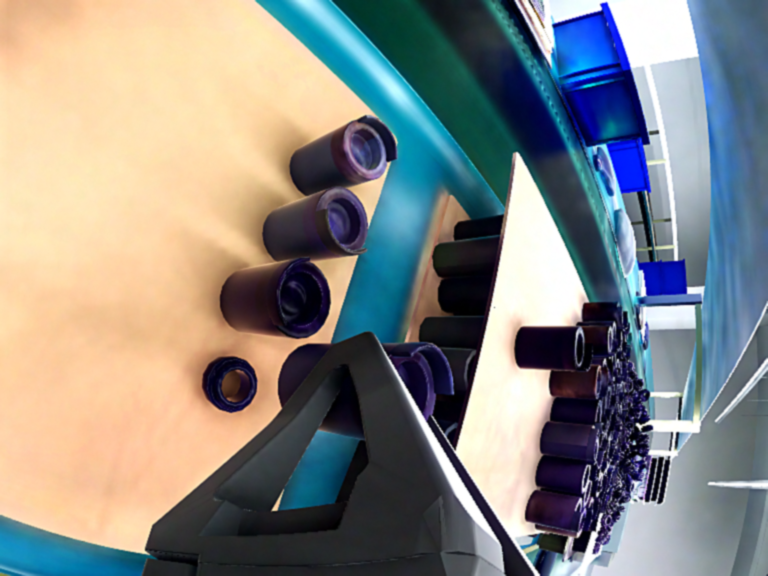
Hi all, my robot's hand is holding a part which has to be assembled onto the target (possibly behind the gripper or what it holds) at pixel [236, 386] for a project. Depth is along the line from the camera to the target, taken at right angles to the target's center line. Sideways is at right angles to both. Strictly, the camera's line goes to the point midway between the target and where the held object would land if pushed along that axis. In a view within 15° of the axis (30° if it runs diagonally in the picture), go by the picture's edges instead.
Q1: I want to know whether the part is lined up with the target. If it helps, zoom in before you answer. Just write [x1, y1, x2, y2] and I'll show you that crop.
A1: [100, 236, 440, 576]
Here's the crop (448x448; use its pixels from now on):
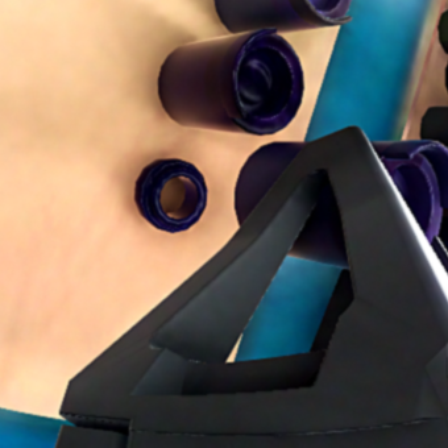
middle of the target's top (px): (180, 198)
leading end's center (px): (277, 196)
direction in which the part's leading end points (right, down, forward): [-0.78, 0.10, 0.62]
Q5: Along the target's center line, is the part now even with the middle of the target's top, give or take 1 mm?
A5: no
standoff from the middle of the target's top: 41.0 mm
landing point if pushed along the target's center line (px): (205, 178)
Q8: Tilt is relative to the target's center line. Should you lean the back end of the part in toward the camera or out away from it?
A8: toward
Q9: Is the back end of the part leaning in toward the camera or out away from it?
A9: away
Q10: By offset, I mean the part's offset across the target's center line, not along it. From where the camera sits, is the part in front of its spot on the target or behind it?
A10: behind
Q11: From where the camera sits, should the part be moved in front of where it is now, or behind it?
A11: in front
